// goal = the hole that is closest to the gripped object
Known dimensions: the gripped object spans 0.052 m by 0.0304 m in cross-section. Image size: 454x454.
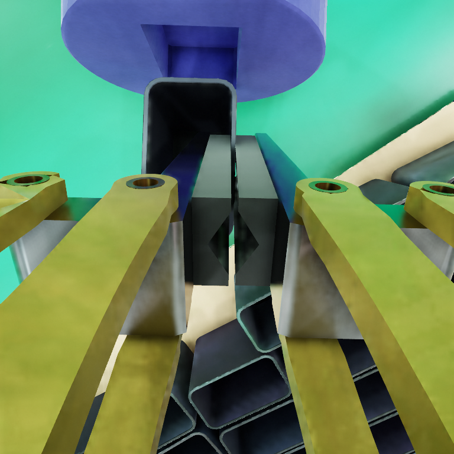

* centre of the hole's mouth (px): (197, 63)
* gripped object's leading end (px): (197, 107)
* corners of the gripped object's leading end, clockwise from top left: (150, 76), (230, 78), (229, 129), (174, 128)
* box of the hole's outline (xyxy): [140, 24, 242, 90]
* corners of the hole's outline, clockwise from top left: (140, 24), (242, 27), (236, 90), (167, 88)
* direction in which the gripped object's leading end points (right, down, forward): [0.02, -1.00, 0.03]
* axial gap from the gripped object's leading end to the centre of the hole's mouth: 0.017 m
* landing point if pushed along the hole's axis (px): (198, 64)
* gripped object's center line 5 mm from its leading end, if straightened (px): (197, 120)

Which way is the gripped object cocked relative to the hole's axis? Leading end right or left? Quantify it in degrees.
right, 0.2 deg

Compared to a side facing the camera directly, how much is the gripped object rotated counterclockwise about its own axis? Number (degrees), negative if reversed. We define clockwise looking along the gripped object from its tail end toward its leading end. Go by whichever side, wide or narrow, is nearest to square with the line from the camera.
5.3

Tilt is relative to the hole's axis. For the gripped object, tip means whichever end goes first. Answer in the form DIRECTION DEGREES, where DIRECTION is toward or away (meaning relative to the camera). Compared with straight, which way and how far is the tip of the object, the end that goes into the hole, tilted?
away 3.8

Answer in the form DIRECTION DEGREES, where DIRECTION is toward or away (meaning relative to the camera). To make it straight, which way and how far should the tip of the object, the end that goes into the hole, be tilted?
toward 3.8

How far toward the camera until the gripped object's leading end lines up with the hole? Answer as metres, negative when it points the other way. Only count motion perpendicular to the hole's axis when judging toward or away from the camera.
0.000

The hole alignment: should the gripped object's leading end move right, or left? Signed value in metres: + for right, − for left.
0.000
